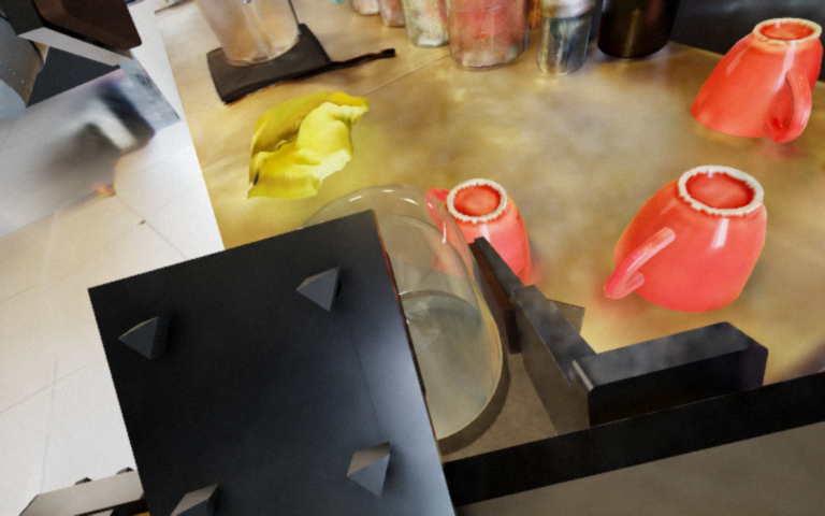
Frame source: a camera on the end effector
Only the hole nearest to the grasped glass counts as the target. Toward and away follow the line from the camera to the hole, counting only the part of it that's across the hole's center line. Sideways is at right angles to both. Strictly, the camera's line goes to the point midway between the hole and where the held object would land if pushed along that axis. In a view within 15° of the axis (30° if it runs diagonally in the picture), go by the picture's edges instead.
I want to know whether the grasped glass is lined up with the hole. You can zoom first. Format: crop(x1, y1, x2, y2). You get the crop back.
crop(330, 236, 610, 516)
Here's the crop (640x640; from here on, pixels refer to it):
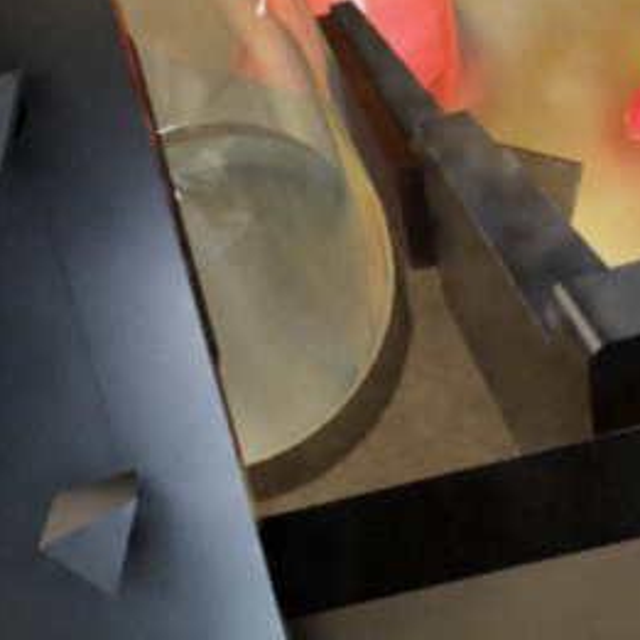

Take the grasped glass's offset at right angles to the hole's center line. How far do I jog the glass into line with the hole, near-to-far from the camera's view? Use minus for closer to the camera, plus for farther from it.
-5 mm
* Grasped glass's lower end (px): (204, 271)
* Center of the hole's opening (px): (218, 296)
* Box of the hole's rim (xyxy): [38, 135, 412, 506]
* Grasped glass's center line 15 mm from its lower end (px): (189, 238)
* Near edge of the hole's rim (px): (302, 486)
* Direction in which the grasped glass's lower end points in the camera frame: [0.21, 0.61, 0.76]
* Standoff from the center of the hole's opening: 3 mm
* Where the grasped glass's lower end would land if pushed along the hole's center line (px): (207, 277)
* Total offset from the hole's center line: 5 mm
